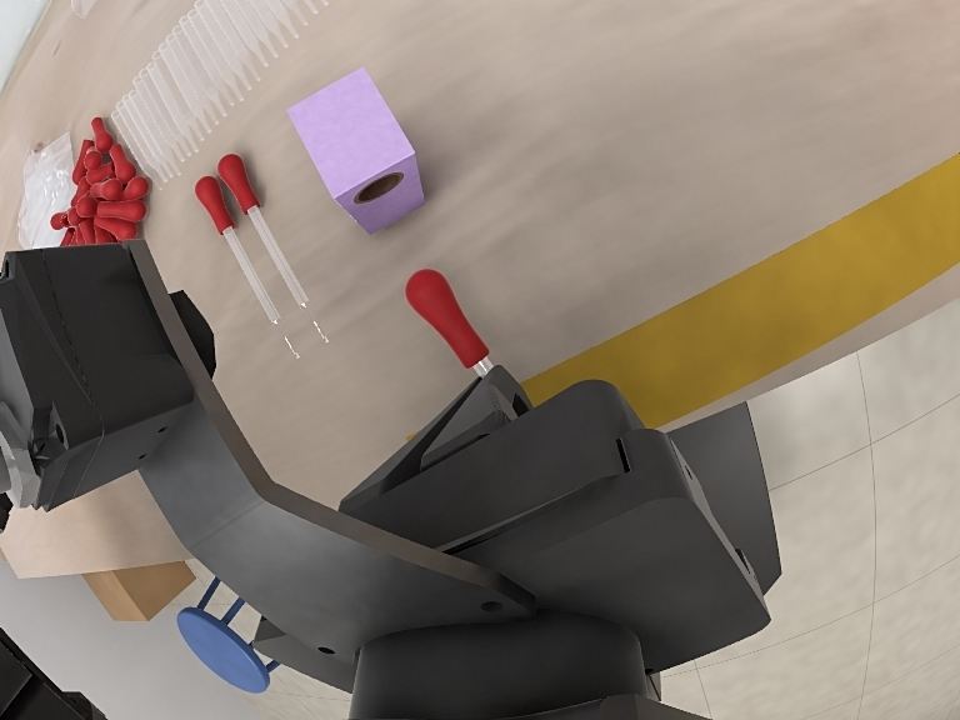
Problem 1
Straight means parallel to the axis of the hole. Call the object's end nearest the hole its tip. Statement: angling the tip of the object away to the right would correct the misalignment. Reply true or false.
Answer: true
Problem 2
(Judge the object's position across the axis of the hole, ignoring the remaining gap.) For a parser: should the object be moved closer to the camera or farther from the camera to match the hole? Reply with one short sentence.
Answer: It should be moved closer to the camera.
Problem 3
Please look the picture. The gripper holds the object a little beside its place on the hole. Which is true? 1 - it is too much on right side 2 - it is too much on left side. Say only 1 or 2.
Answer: 2
